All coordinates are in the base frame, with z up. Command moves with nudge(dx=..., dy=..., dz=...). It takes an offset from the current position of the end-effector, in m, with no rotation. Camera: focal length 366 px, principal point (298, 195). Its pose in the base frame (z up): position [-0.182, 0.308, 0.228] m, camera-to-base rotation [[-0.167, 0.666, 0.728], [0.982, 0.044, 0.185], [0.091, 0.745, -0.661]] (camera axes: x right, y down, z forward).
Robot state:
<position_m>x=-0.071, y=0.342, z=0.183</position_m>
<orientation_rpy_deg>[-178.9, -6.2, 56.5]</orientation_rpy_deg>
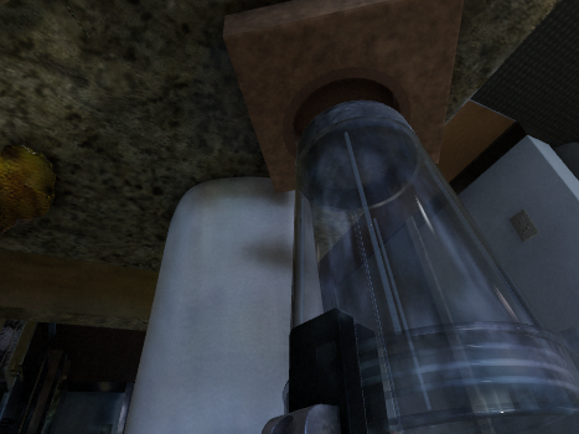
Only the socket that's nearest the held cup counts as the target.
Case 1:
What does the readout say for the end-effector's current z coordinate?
0.183
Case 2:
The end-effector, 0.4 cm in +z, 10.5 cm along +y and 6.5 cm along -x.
nudge(dx=-0.065, dy=0.105, dz=0.004)
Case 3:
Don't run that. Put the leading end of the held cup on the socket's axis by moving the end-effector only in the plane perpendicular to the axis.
nudge(dx=0.015, dy=0.008, dz=0.000)
